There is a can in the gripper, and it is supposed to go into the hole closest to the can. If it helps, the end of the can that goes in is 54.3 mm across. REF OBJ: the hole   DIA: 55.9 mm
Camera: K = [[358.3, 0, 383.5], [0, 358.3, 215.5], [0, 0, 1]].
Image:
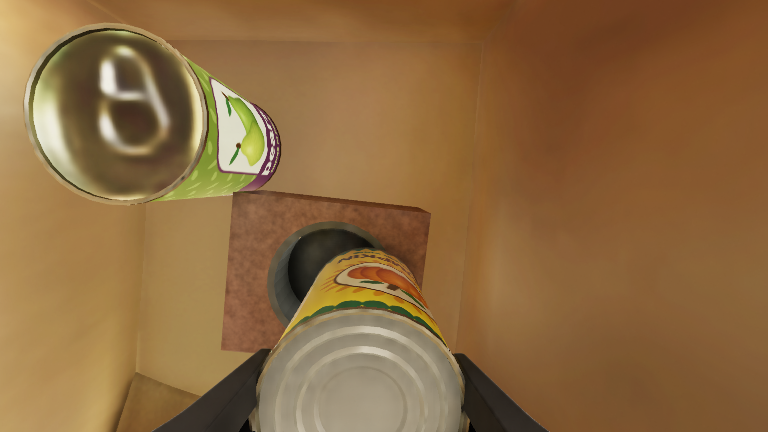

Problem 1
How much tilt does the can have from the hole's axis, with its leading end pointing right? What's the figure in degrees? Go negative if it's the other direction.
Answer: 0
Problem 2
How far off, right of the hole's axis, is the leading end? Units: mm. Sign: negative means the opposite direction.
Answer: 18
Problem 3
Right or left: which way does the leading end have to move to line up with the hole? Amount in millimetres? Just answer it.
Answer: Left, 18 mm
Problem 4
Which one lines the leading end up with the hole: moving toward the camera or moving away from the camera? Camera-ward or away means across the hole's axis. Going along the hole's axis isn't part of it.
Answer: Toward
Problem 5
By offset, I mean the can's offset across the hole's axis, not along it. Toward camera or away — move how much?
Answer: 5 mm toward the camera.
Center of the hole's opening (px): [331, 284]
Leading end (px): [365, 301]
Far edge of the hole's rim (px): [321, 339]
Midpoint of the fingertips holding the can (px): [362, 367]
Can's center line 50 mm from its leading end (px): [363, 346]
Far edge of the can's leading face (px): [355, 354]
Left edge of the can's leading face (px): [310, 291]
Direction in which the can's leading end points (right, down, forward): [-0.04, -0.08, 1.00]
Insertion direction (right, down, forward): [-0.04, -0.09, 1.00]
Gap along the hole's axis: 1 mm
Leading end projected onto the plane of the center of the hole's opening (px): [365, 301]
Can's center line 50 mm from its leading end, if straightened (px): [364, 347]
